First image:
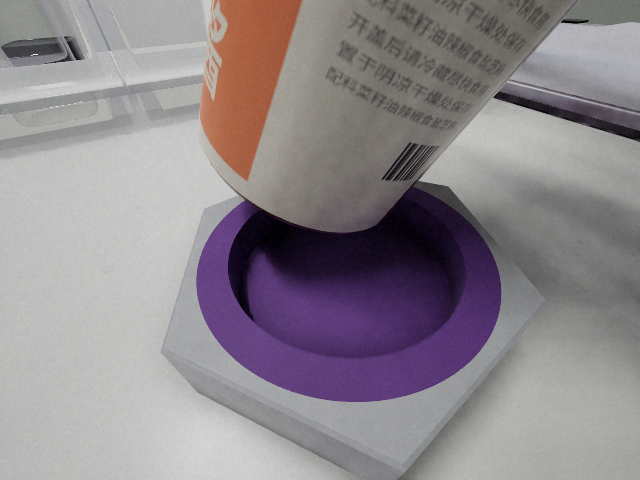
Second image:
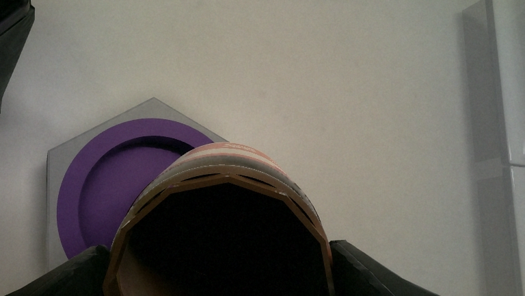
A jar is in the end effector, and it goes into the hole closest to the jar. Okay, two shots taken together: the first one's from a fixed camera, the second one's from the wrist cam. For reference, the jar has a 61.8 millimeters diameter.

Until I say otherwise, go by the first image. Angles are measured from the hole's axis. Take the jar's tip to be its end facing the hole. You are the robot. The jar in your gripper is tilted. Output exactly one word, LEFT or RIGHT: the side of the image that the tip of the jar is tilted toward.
LEFT
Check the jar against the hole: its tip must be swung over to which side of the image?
Right
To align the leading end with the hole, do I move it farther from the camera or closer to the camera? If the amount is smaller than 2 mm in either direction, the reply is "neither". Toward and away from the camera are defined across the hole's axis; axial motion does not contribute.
closer
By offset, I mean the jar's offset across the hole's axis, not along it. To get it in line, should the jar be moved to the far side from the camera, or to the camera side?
To the camera side, 23.0 mm.
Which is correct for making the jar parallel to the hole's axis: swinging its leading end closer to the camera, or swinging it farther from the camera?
closer
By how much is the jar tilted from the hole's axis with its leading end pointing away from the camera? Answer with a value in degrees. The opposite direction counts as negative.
7.6
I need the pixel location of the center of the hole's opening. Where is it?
(343, 245)
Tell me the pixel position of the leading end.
(302, 162)
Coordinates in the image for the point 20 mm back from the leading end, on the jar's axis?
(330, 103)
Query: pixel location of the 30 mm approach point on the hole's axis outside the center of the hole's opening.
(348, 146)
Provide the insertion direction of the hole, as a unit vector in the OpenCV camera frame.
[0.02, 0.73, 0.68]
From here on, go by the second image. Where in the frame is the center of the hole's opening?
(158, 209)
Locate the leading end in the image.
(225, 213)
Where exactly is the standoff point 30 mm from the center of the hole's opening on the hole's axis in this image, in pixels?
(175, 201)
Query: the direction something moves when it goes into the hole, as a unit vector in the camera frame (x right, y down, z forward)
[-0.41, 0.21, 0.89]
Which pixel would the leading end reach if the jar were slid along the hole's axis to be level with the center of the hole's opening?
(214, 216)
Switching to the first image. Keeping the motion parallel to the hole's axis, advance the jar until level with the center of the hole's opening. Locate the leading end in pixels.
(305, 200)
